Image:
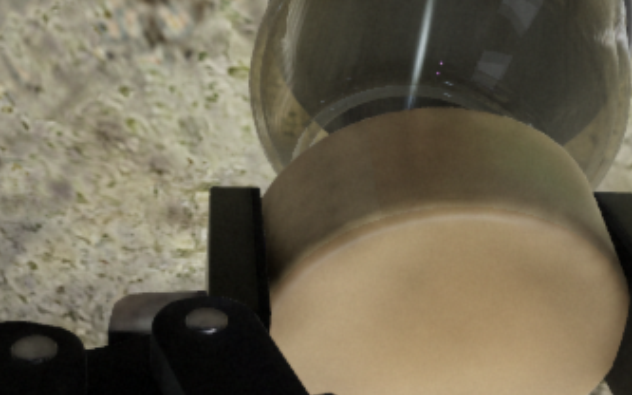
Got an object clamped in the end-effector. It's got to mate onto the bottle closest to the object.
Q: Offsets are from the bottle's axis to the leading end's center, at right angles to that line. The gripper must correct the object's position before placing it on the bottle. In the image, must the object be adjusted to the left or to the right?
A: To the left
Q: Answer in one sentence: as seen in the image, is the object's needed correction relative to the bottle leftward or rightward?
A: Its needed correction is leftward.
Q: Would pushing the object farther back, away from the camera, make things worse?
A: No
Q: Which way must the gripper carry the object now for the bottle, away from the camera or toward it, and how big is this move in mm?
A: Away from the camera, 3.3 mm.
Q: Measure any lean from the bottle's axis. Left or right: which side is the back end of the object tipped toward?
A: Right
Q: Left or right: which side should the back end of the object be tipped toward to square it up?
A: Left
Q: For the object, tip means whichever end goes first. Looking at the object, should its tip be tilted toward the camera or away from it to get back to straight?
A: away
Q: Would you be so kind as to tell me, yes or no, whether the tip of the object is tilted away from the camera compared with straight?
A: No
